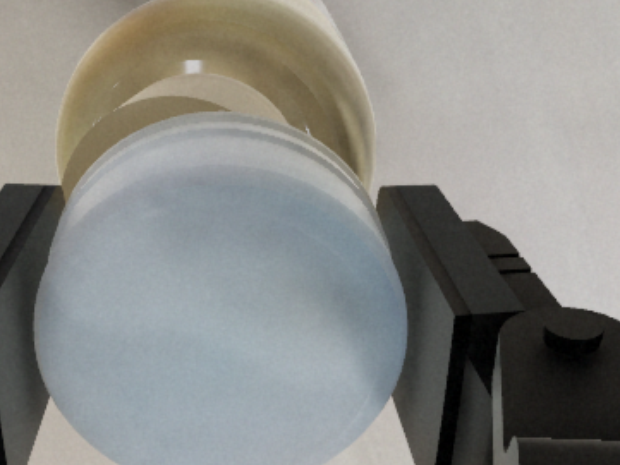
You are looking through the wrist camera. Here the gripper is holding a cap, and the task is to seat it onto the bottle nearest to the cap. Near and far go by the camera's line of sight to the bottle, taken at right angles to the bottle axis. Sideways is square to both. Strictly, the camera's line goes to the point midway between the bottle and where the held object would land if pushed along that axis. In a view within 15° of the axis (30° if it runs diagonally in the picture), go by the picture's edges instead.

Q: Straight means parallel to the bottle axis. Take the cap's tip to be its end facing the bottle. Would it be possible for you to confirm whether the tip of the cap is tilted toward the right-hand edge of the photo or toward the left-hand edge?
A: It is tilted toward the left-hand edge.
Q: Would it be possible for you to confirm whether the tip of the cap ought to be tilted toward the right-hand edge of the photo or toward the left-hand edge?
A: It ought to be tilted toward the right-hand edge.
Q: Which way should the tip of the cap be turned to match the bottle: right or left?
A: Right
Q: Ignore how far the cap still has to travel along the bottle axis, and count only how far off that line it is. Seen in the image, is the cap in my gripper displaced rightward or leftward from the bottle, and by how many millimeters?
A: Rightward, 8.4 mm
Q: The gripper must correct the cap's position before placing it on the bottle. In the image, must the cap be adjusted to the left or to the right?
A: To the left
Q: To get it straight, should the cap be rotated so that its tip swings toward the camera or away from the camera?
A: Away from the camera
